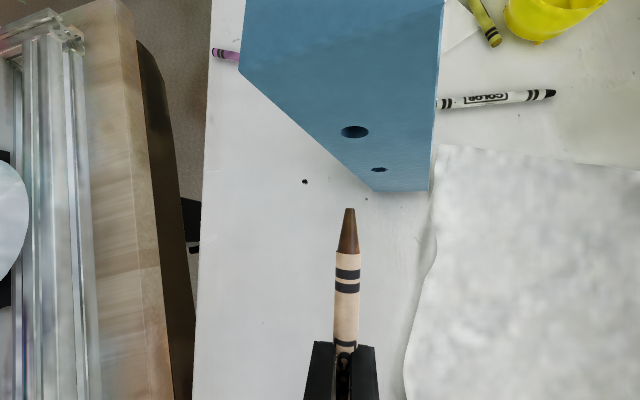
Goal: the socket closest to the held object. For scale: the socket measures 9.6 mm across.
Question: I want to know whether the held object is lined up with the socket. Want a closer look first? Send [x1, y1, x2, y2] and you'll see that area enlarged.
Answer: [190, 40, 440, 290]
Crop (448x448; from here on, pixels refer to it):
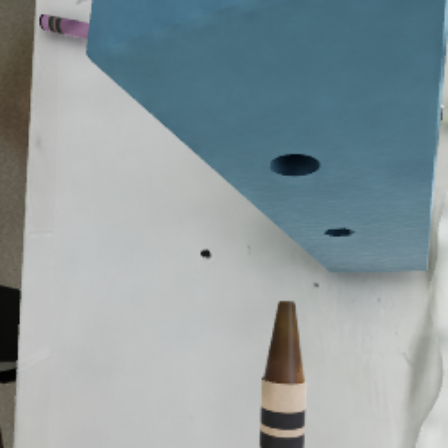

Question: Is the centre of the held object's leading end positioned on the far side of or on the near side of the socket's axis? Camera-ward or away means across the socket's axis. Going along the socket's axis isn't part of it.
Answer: Near side
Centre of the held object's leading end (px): x=286, y=301
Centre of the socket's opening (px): x=294, y=165
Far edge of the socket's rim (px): x=293, y=176
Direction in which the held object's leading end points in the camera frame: [0.04, -1.00, 0.01]
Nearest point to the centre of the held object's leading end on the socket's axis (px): x=289, y=302
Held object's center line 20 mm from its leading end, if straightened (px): x=282, y=419
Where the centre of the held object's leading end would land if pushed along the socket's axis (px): x=292, y=160
